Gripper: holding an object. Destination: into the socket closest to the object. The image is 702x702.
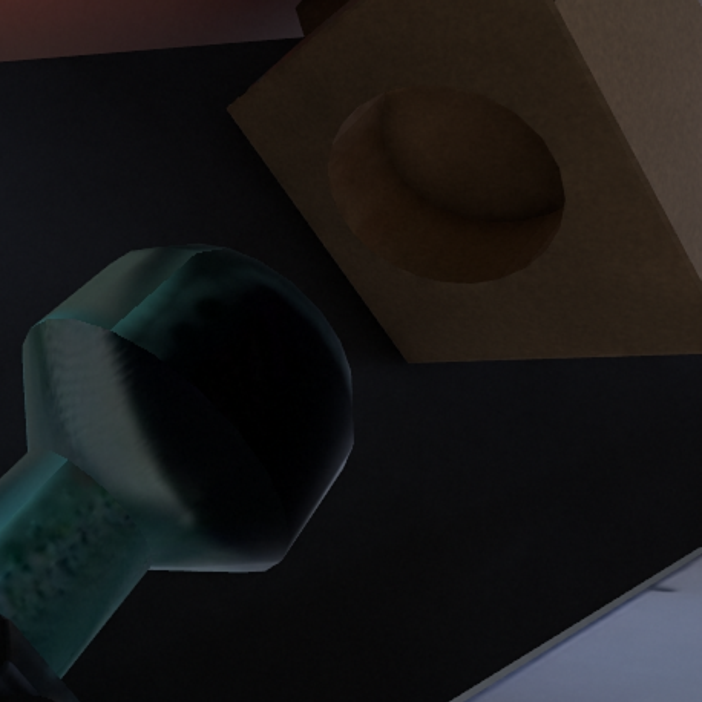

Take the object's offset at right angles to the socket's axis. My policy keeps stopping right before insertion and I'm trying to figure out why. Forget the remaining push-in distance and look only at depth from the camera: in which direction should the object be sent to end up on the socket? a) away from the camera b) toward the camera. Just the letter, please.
a

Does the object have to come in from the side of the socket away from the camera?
No

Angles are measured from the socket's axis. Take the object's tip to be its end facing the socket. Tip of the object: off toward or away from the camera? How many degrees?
Away, 12°
